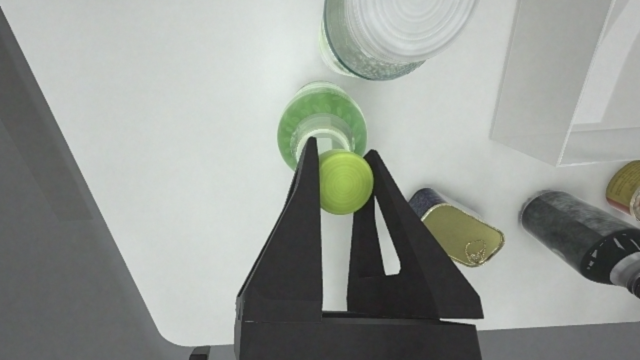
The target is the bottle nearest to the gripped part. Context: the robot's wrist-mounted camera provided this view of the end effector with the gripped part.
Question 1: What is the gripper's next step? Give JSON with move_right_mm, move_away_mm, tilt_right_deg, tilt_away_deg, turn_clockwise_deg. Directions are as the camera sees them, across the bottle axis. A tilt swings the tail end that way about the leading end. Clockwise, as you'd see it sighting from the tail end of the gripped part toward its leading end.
{"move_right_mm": -5.4, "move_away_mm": -6.4, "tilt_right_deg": -13, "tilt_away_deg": 10, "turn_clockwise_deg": 0}
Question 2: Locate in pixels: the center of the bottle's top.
(323,161)
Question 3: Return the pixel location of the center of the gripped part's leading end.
(336,179)
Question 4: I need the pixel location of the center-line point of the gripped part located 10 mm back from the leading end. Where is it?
(342,184)
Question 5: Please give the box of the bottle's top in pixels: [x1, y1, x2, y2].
[298, 137, 347, 184]
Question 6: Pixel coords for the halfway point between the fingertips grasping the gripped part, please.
(339,148)
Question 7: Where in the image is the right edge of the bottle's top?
(348,158)
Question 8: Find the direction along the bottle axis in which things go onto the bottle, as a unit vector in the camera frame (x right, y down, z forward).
[-0.02, -0.41, 0.91]
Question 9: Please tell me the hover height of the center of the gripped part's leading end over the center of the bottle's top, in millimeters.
10.2
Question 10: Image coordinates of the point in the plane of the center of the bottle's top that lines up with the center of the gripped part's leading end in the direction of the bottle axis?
(335,171)
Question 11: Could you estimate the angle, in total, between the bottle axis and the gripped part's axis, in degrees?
16
